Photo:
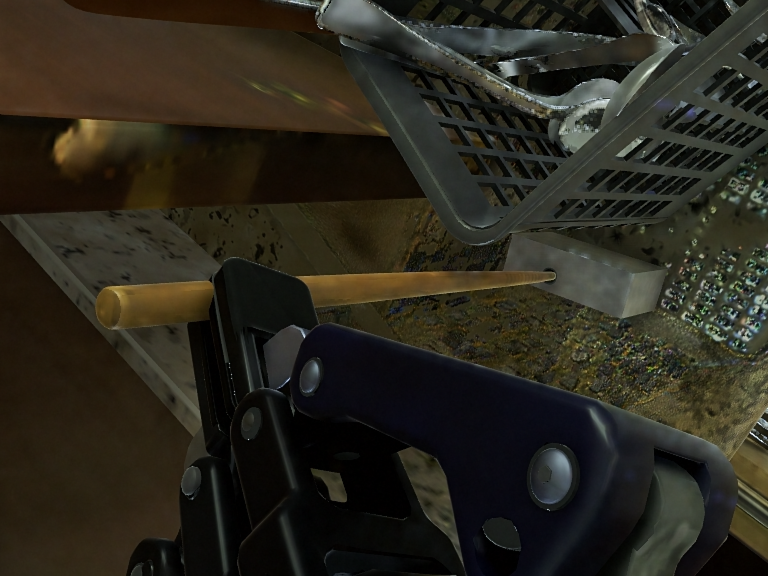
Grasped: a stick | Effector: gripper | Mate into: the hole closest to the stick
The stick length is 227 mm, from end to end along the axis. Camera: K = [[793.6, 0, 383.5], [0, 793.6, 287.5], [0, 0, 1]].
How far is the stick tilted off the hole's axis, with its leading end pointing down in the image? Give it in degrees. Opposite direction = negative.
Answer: 1

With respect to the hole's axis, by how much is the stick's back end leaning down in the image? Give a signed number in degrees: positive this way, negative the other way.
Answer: -1

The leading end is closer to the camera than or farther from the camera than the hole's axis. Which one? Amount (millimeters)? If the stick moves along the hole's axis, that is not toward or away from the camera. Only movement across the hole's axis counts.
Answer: 2.1 mm closer

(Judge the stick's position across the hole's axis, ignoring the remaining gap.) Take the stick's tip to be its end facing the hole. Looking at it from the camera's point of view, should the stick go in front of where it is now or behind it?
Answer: behind

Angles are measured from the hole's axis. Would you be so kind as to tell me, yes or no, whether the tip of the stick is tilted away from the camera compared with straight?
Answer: Yes
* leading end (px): (552, 275)
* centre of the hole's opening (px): (549, 276)
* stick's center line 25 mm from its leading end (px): (530, 277)
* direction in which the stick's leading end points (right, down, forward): [0.53, -0.04, 0.84]
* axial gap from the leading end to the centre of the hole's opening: 1.2 mm
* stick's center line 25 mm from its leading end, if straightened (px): (524, 279)
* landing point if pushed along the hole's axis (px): (553, 275)
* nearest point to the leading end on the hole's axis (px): (547, 276)
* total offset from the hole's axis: 2.1 mm
